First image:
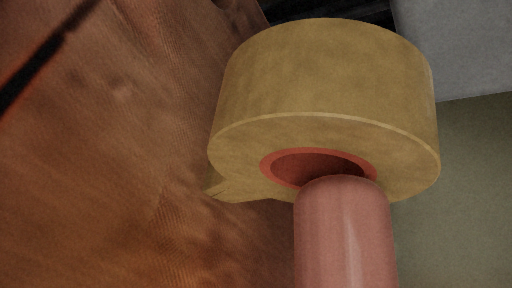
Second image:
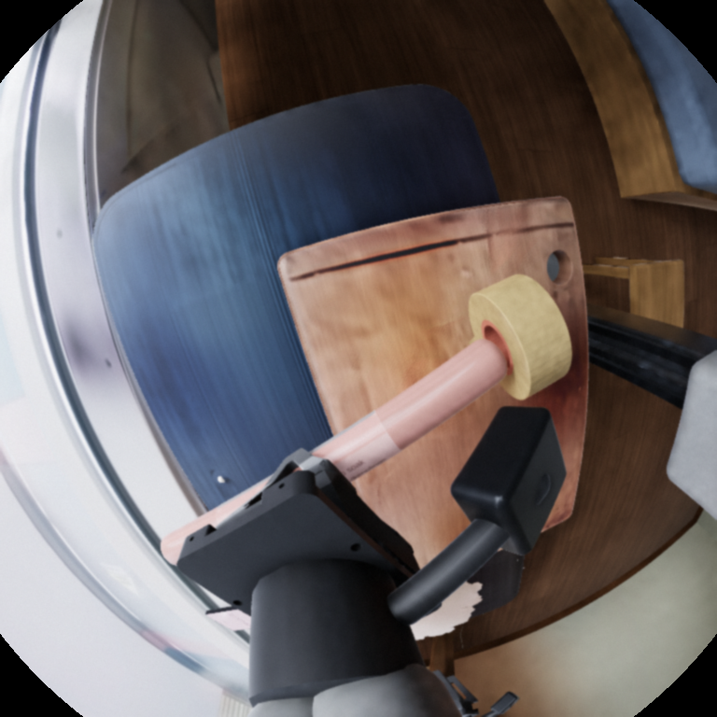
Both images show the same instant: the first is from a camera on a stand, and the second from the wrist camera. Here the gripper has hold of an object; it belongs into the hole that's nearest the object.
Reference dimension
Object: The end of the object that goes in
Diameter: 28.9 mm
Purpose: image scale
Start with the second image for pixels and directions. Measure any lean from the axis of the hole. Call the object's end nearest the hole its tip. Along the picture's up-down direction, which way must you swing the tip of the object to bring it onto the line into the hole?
Downward
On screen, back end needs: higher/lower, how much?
Higher, 9°
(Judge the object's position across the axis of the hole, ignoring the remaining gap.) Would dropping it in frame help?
No
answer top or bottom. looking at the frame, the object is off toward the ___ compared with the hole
bottom
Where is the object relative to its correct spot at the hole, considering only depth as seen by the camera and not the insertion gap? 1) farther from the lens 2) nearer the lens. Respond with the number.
2
